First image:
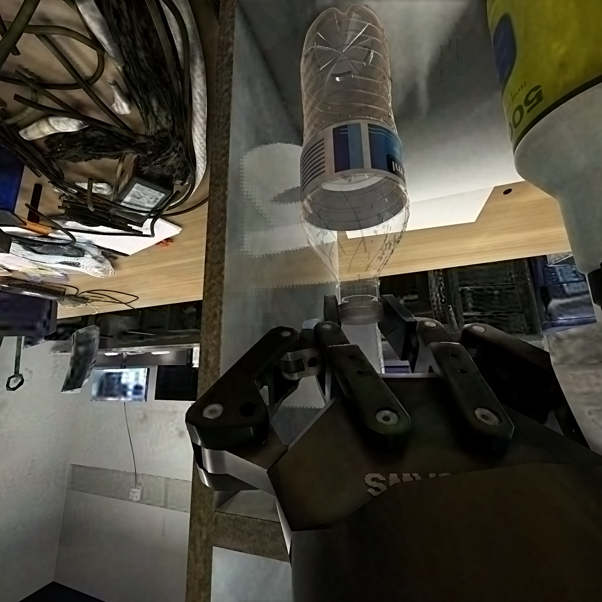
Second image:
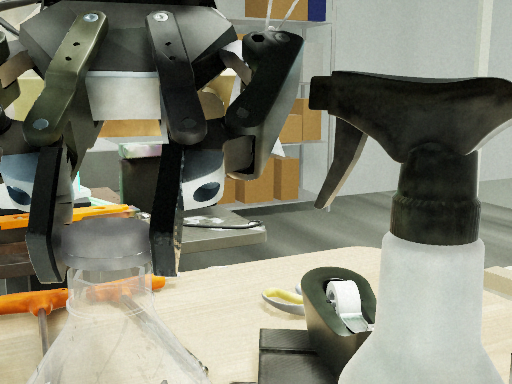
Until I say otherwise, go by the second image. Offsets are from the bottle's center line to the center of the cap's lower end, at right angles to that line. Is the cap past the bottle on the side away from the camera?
Yes
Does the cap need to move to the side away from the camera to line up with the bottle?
No
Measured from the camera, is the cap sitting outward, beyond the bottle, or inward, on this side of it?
Outward
